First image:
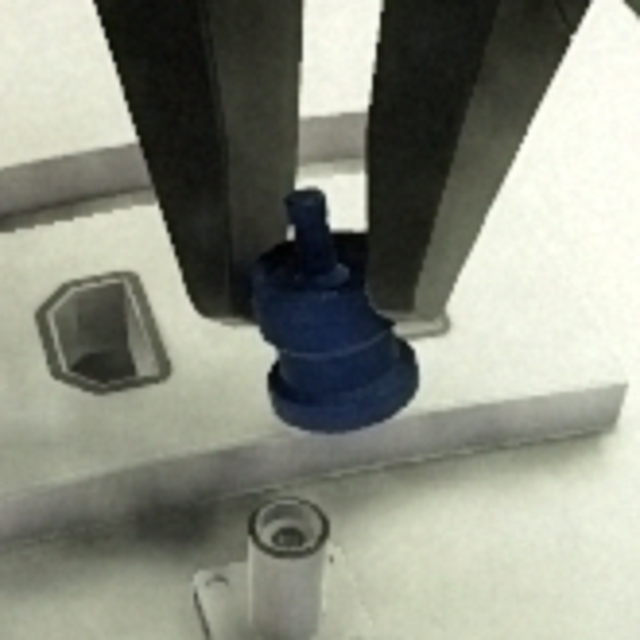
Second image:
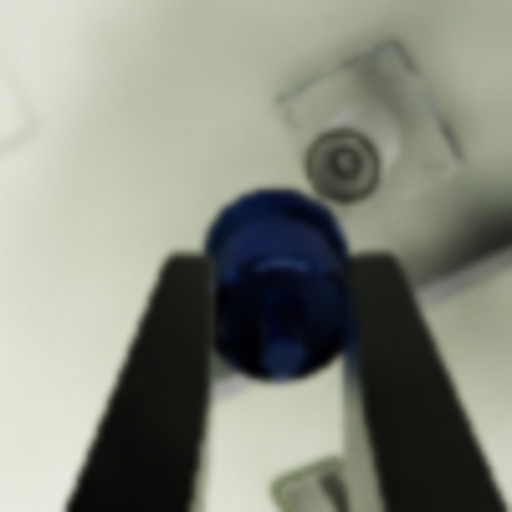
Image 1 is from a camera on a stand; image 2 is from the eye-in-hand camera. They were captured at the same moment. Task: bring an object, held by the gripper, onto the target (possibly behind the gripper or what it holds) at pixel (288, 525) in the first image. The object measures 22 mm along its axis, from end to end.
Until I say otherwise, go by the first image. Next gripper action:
Swing the object's back end 13 deg right and 10 deg closer to the camera, pivoting on its leading end. Move the object 4.8 mm left and 4.4 mm closer to the camera. Then push it straight on.
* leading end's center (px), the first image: (346, 393)
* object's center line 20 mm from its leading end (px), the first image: (307, 212)
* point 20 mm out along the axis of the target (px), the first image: (294, 385)
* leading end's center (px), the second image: (275, 252)
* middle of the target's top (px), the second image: (342, 168)
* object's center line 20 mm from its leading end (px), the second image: (282, 350)
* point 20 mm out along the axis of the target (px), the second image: (304, 218)
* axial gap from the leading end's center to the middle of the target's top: 15.1 mm
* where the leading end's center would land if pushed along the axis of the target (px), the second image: (306, 212)
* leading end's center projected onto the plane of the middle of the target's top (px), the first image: (337, 495)
